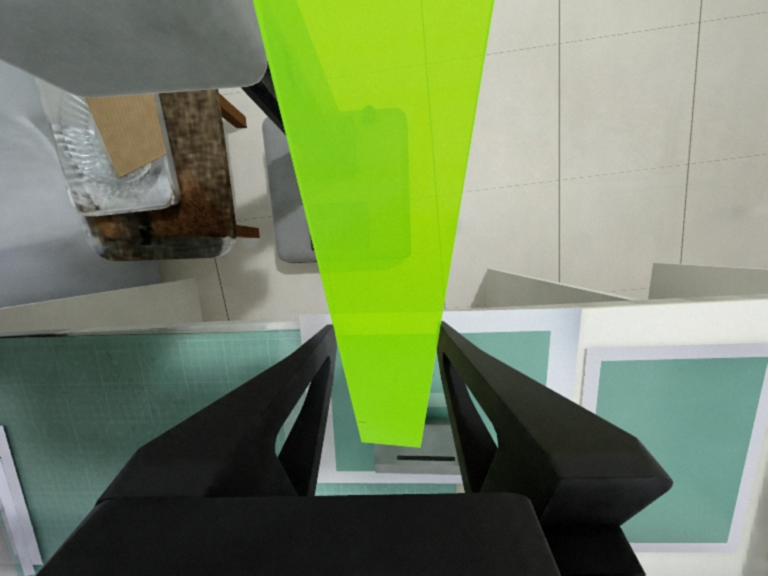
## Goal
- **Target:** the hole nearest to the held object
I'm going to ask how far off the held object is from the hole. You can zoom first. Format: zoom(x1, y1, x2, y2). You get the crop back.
zoom(260, 300, 490, 530)
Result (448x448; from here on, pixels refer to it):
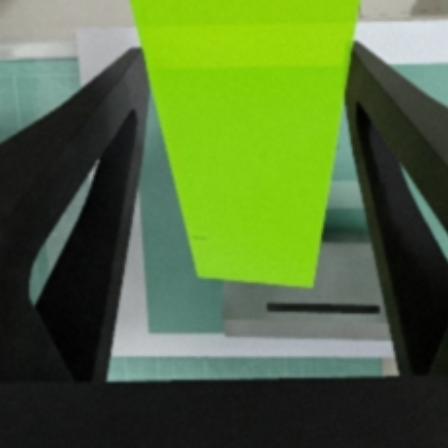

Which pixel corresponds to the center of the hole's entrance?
[323, 308]

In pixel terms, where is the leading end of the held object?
[254, 278]

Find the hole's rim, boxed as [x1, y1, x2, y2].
[267, 302, 380, 314]

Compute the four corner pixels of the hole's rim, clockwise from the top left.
[267, 302], [379, 305], [380, 314], [267, 311]

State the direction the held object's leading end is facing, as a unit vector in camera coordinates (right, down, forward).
[0.03, 0.77, 0.63]

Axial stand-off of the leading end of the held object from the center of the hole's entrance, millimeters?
Hard to tell from this far: about 3 to 31 mm. A closer look would settle it.

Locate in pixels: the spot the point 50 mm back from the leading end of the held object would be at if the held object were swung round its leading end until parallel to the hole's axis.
[252, 230]

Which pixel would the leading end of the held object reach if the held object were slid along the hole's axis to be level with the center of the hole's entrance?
[255, 294]

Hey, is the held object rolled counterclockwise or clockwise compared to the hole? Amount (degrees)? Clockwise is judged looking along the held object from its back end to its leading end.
clockwise, 4°

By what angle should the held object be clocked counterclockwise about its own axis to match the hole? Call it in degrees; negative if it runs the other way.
4

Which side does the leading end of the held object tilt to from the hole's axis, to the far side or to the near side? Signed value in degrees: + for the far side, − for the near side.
-1

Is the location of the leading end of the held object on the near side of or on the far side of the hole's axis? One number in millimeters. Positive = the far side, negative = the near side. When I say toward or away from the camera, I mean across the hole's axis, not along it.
0.3

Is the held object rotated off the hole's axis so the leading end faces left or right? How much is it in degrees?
0°
